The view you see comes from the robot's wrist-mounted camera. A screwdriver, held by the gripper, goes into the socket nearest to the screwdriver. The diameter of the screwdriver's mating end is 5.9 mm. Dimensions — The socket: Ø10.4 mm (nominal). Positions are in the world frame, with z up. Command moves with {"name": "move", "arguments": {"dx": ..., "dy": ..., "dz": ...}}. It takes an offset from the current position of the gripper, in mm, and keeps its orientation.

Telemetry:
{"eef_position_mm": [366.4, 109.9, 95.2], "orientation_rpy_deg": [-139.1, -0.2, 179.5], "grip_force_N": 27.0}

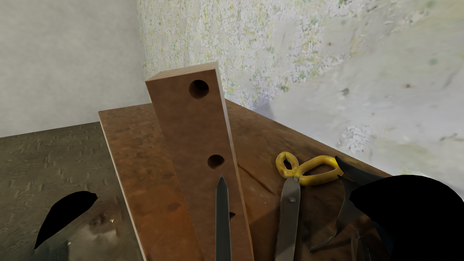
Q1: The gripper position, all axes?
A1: [366.4, 109.9, 95.2]
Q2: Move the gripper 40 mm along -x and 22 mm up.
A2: {"name": "move", "arguments": {"dx": -40.0, "dy": 0.0, "dz": 22.0}}
